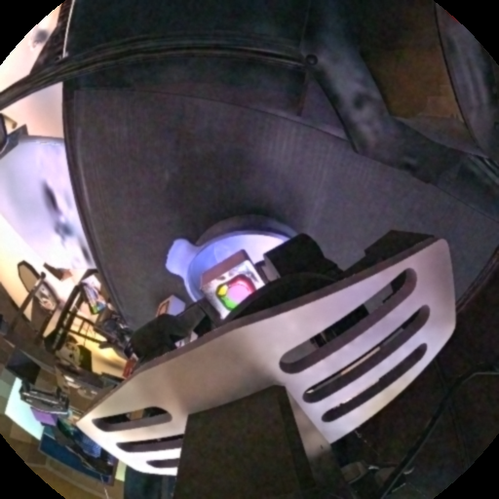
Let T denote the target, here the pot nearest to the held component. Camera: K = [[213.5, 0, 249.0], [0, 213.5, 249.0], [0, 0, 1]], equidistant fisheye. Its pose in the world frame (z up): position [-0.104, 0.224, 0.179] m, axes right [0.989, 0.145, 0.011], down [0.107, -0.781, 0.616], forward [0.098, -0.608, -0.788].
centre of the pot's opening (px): (250, 287)
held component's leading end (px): (234, 279)
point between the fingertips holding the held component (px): (238, 287)
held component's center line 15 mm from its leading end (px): (236, 288)
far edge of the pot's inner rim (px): (249, 321)
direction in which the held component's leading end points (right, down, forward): [-0.16, -0.34, 0.93]
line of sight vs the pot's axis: 48°
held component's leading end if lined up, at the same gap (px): (251, 297)
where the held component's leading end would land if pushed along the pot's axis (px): (234, 269)
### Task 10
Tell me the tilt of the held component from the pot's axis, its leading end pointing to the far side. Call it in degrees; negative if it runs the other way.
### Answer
18
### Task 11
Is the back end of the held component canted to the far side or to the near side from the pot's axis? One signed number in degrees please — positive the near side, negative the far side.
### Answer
18
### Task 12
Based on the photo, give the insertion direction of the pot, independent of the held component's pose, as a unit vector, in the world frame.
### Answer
[0.00, 0.00, -1.00]
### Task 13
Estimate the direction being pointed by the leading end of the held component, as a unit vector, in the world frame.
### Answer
[-0.11, -0.32, -0.94]
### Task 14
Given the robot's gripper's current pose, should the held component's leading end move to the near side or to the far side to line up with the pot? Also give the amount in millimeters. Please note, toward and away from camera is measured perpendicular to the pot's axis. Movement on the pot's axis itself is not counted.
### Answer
21.6 mm to the far side
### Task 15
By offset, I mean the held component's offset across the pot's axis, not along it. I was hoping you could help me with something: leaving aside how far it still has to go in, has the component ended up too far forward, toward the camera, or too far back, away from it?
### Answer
forward
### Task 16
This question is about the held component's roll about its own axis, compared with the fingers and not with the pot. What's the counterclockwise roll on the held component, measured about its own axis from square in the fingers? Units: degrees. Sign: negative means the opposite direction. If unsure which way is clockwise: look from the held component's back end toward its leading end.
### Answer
1
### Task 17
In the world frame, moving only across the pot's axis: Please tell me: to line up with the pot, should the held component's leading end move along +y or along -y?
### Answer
-y
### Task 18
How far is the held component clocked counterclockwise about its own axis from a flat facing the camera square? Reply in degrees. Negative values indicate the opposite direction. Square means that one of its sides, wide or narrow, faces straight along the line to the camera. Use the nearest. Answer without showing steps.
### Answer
21
